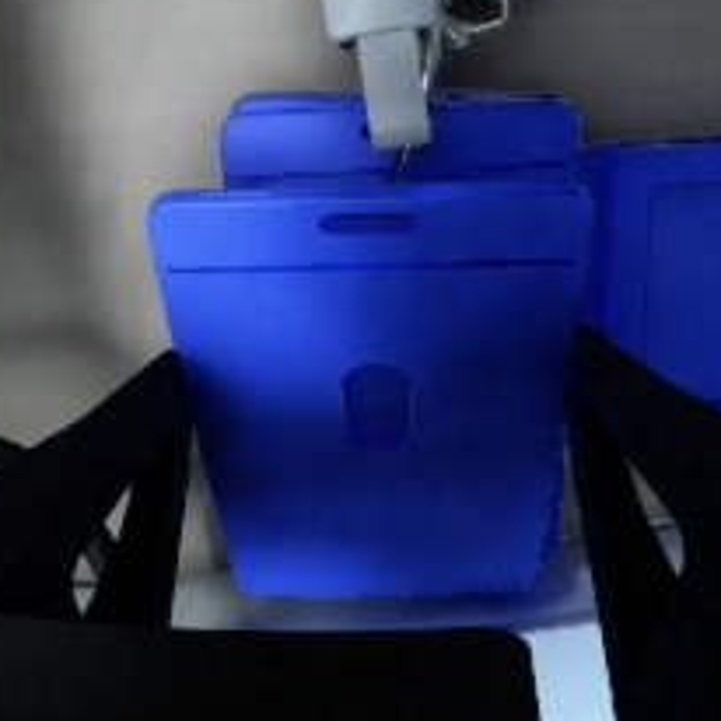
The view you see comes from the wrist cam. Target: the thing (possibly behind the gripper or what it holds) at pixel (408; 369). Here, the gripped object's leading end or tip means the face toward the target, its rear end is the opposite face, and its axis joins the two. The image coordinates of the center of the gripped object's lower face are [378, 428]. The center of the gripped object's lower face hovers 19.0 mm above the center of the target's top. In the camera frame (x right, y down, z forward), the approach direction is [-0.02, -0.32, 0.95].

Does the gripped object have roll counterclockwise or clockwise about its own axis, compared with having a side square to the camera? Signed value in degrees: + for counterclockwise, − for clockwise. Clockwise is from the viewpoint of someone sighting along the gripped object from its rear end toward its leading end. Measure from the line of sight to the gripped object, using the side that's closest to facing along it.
2
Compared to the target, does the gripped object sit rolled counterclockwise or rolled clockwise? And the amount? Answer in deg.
Clockwise, 1°
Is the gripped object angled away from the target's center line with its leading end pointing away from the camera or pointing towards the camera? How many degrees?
Towards, 17°
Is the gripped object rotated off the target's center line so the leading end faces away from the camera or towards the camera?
Towards
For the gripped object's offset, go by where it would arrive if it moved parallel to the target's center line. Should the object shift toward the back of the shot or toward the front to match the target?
Toward the front
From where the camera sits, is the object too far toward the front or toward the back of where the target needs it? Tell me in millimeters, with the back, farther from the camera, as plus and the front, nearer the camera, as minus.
+2 mm
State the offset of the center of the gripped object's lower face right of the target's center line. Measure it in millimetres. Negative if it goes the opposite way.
-6
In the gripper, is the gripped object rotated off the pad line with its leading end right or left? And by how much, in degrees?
Can't tell exactly from this view: somewhere between 9° left and 27° right. I'd look again from closer, or from another side.
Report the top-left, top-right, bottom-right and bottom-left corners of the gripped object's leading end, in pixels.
[145, 189], [593, 178], [531, 575], [241, 580]
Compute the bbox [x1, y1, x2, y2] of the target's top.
[214, 99, 580, 575]
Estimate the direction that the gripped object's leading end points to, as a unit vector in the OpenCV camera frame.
[-0.01, -0.58, 0.82]
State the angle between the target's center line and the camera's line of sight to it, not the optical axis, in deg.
28°
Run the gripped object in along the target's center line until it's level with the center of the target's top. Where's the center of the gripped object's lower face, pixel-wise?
[377, 381]
